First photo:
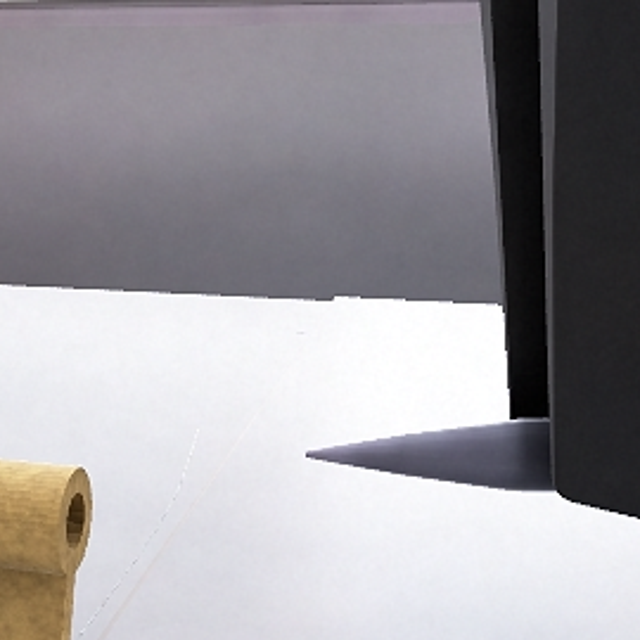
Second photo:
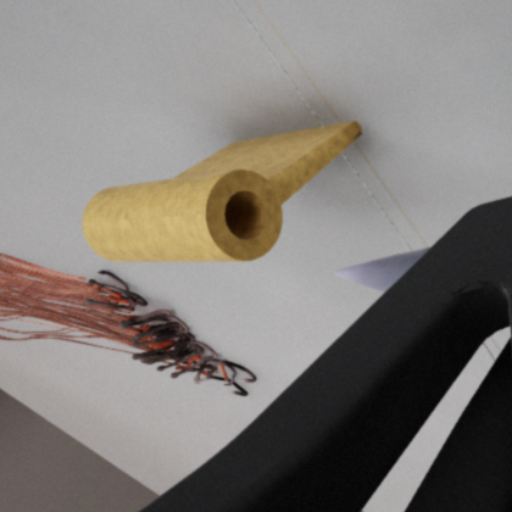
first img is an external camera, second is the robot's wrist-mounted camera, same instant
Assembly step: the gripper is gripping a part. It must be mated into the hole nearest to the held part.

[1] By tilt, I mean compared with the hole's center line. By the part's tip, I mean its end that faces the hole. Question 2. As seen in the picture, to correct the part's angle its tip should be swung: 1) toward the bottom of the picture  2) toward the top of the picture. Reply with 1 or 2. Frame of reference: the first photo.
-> 2

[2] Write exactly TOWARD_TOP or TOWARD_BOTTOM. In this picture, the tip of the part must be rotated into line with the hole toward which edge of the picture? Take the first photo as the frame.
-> TOWARD_TOP

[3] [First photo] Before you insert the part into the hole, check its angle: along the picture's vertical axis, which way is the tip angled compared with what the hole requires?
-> Down

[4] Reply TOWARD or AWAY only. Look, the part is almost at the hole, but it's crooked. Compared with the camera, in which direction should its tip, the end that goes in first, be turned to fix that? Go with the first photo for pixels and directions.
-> AWAY

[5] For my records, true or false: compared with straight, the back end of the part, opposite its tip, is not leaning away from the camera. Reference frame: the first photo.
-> False

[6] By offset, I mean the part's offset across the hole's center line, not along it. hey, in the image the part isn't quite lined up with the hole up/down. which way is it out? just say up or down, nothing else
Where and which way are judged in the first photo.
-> up

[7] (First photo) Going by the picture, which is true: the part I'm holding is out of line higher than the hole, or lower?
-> higher

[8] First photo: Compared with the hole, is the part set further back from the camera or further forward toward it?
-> Further forward

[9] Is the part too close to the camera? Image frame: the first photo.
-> Yes.

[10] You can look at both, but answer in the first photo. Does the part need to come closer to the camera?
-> No.
